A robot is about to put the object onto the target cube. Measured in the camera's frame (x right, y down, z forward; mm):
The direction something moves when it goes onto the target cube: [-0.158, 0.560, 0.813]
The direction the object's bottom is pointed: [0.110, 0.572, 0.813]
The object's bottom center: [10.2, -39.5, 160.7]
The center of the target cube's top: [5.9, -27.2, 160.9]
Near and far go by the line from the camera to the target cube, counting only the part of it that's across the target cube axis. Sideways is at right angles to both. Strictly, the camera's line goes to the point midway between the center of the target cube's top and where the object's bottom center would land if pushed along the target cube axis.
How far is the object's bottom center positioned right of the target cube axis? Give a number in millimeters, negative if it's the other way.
1
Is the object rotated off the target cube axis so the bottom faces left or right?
right
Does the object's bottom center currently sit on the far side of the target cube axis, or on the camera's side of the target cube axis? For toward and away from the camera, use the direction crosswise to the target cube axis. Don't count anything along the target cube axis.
far side
